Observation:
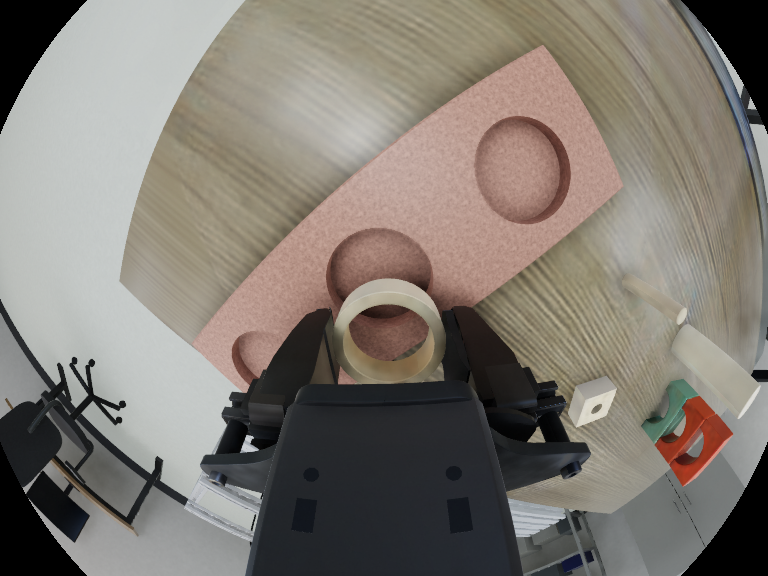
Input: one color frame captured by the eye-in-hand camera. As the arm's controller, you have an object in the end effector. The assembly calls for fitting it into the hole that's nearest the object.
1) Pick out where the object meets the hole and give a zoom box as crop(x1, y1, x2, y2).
crop(260, 140, 540, 420)
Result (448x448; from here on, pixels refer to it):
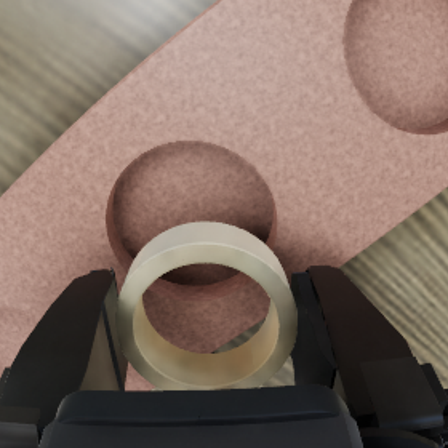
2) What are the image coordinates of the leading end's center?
[206, 299]
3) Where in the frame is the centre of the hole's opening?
[191, 226]
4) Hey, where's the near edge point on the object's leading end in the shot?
[212, 220]
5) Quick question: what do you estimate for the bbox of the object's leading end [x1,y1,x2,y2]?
[125, 220, 287, 365]
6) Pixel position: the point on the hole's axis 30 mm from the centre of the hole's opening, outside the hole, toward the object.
[184, 282]
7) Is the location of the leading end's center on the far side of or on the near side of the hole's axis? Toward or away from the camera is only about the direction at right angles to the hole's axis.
Far side
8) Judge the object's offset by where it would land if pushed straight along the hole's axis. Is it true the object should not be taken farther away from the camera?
Yes
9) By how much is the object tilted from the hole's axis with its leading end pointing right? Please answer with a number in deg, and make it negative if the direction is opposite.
0
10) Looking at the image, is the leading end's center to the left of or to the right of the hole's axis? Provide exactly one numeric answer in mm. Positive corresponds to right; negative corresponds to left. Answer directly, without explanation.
5.1
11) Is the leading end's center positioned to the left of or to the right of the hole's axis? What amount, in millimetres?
Right, 5.1 mm
